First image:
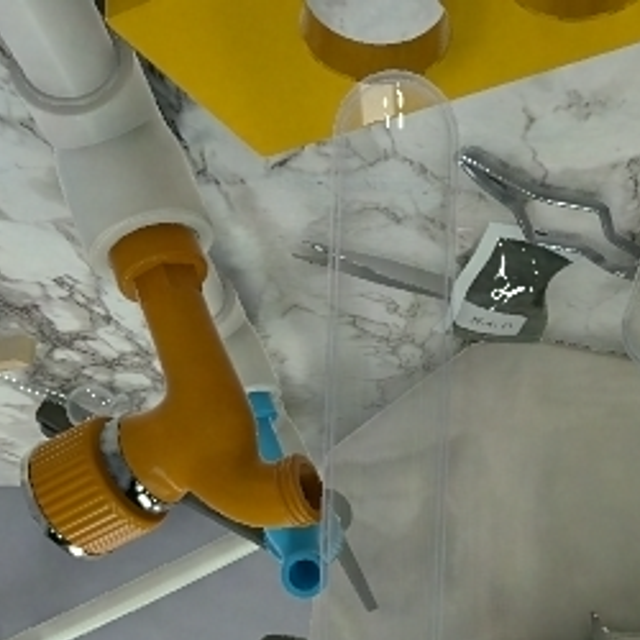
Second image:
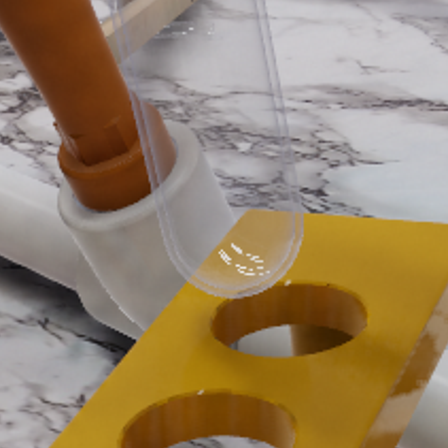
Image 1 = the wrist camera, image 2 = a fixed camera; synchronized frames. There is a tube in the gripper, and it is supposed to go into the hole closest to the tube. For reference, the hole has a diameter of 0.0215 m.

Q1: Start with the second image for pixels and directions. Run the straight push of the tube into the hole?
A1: Not yet. Tilt the tube's rear end 7° to the right and 11° toward the viewer, pivoting on its leading end. Shift the tube 6 mm to the right and 1 mm toward the viewer. Then push it straight in.
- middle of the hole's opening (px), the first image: [375, 33]
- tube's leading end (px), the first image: [398, 76]
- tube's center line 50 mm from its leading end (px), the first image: [387, 405]
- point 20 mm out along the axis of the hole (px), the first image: [373, 157]
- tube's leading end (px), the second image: [247, 293]
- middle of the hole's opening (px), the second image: [289, 317]
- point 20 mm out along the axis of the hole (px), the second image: [281, 178]
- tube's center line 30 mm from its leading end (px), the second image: [200, 67]
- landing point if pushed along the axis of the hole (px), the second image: [249, 316]
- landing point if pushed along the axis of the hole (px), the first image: [399, 56]
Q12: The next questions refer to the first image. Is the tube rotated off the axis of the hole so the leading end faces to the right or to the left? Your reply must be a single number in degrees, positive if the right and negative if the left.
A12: 1
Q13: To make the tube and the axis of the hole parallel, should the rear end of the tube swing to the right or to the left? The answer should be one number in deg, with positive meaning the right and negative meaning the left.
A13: 1
